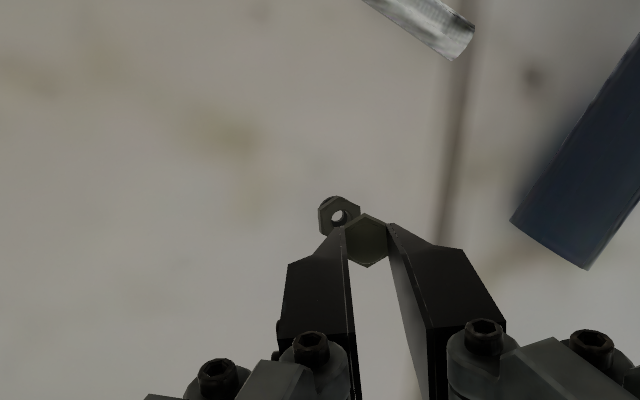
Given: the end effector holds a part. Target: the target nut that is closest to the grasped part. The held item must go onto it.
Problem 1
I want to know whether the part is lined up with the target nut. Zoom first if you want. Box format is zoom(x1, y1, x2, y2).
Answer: zoom(290, 150, 410, 270)
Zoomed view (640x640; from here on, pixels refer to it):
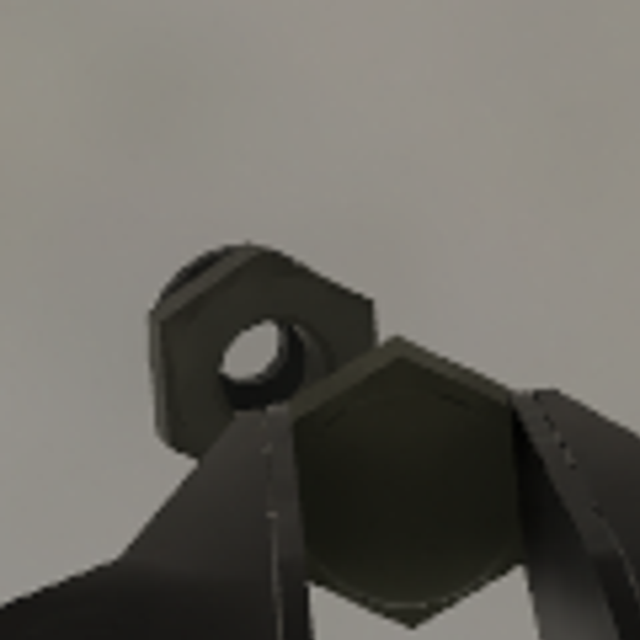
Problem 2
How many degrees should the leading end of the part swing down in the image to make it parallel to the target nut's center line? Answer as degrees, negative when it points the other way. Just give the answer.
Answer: 11
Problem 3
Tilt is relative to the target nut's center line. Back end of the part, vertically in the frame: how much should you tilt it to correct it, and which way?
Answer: 11°, up
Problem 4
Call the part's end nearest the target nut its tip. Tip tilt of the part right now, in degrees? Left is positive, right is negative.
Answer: -10°
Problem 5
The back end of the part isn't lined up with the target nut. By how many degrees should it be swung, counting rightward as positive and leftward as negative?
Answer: +10°
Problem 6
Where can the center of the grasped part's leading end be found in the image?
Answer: (400, 465)
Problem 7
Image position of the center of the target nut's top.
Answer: (275, 375)
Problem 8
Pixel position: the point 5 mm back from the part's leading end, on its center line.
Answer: (408, 502)
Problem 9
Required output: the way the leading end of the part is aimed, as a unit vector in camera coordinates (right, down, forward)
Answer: [0.00, -0.30, 0.96]
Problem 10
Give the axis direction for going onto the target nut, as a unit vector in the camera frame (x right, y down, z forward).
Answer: [-0.17, -0.11, 0.98]
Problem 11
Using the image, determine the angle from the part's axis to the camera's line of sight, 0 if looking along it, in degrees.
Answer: 22
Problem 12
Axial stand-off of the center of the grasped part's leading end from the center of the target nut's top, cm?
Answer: Can't tell exactly when looking along the axis: probably 2.60 to 4.40 cm. A look from the side would help.
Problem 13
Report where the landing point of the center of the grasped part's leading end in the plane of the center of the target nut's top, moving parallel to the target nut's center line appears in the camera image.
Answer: (275, 379)
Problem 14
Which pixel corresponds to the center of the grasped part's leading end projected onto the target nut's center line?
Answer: (400, 461)
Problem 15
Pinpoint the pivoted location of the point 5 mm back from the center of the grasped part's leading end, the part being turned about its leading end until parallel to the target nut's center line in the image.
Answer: (426, 483)
